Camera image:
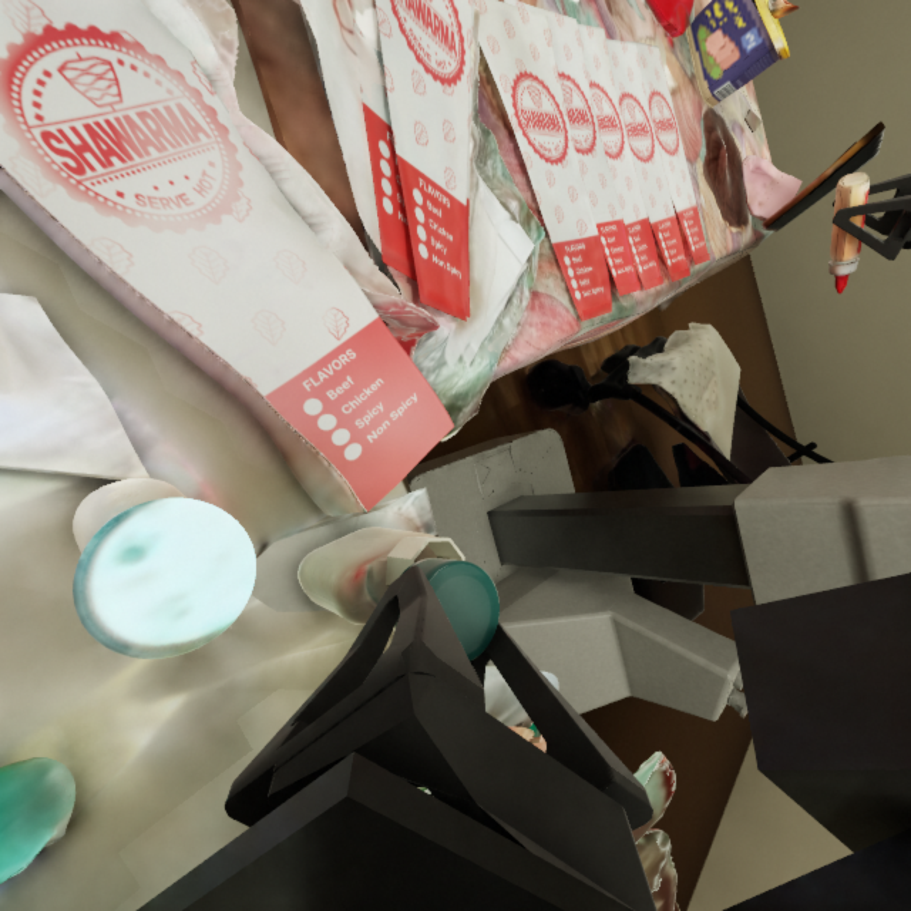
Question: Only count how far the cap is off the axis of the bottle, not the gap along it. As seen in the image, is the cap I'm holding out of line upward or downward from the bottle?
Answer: downward
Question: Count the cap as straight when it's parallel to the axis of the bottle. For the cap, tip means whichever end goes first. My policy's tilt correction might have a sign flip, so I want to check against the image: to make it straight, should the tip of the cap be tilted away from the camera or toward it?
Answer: The tip should be tilted toward the camera.
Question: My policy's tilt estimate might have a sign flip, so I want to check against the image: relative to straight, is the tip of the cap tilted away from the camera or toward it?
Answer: The tip is tilted away from the camera.
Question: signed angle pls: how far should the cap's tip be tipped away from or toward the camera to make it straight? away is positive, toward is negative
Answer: -8°
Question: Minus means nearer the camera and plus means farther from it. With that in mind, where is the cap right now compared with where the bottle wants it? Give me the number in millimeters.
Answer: -5 mm
